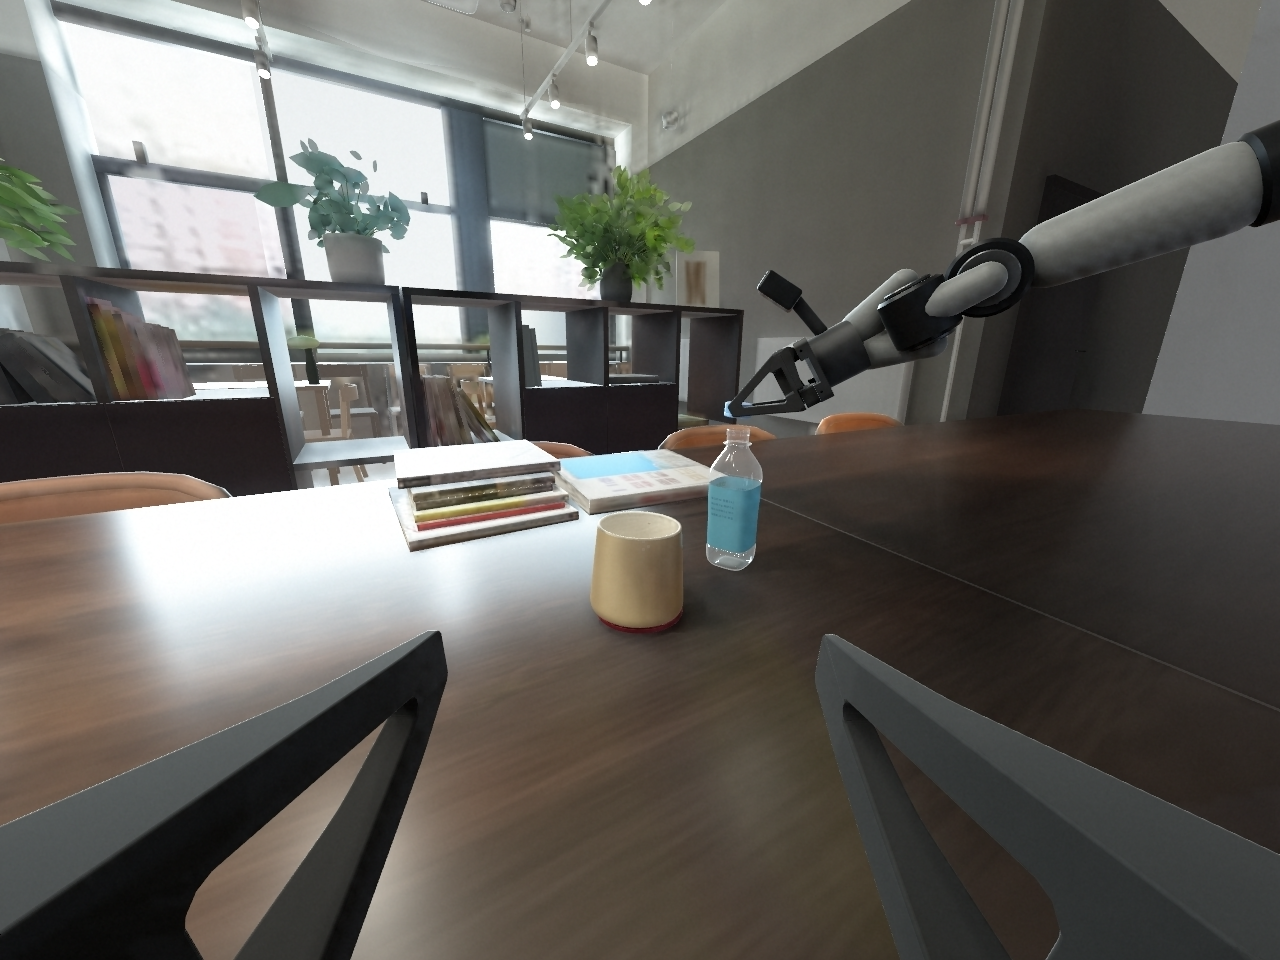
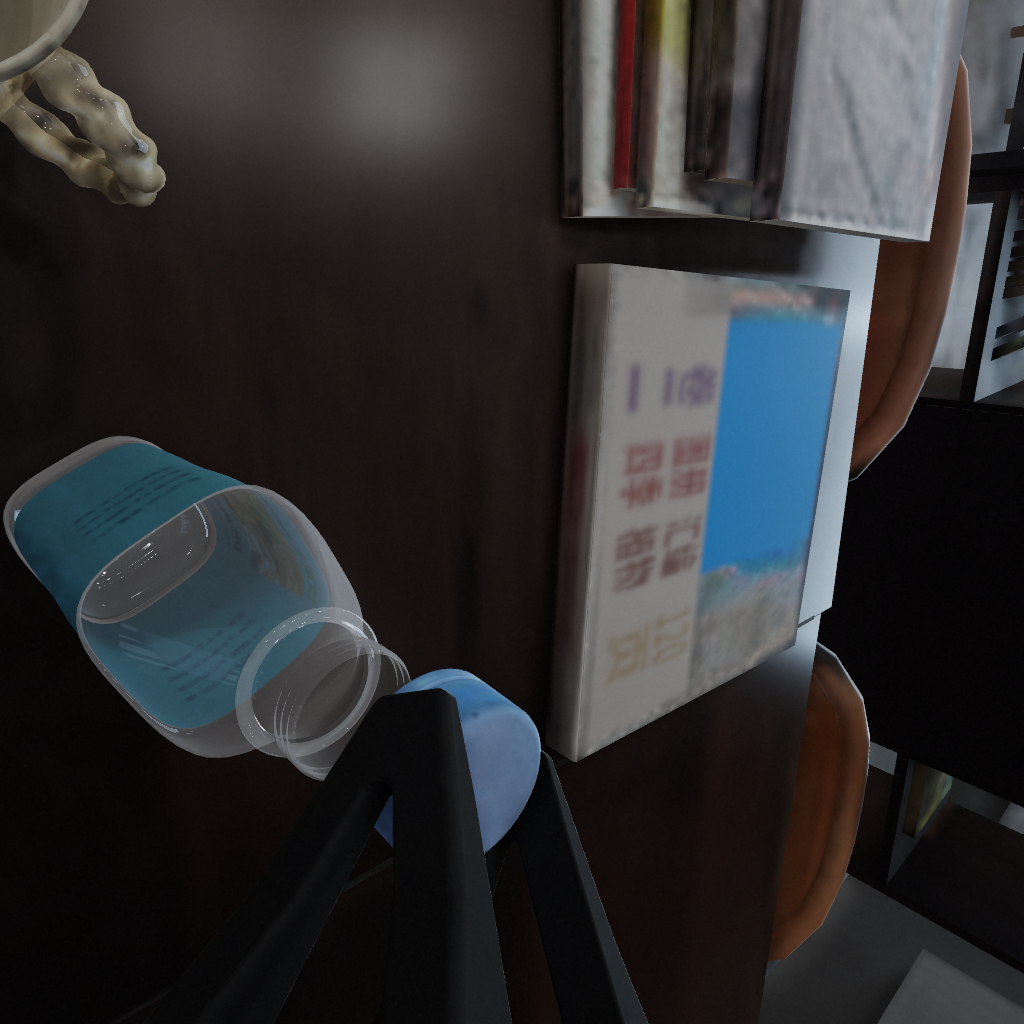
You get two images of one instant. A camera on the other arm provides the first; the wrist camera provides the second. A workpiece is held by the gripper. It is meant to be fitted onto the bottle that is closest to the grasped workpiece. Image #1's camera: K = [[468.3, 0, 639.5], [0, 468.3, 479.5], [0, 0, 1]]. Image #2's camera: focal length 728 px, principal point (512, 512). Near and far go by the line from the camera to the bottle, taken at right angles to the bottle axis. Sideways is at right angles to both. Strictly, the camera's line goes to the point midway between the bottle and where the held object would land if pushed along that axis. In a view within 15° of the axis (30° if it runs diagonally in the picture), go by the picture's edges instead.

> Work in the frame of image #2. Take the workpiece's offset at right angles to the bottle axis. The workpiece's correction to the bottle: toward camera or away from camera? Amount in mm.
Toward camera, 5 mm.
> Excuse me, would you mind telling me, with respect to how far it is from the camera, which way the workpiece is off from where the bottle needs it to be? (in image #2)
Too far from the camera
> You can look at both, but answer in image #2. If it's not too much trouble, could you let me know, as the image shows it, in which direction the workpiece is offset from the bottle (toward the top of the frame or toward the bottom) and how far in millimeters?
Toward the top of the frame, 3 mm
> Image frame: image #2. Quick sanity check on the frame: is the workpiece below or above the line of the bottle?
Above
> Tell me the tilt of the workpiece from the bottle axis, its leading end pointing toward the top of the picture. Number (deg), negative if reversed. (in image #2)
4
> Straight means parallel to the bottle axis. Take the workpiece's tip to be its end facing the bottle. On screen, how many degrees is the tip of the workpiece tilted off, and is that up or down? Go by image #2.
4°, up
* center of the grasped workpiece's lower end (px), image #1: (737, 416)
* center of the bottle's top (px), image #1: (738, 429)
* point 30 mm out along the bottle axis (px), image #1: (740, 402)
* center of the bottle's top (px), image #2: (355, 715)
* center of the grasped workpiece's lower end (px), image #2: (424, 745)
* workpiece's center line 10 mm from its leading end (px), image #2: (457, 774)
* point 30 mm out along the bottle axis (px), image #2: (455, 794)
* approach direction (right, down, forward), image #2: [-0.68, -0.22, 0.70]
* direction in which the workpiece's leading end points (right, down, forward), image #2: [-0.65, -0.27, 0.71]
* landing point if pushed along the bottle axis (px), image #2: (382, 714)
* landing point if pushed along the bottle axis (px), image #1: (736, 428)
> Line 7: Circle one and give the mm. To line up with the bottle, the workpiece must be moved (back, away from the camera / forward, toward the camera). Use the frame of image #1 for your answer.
Forward, toward the camera, 6 mm
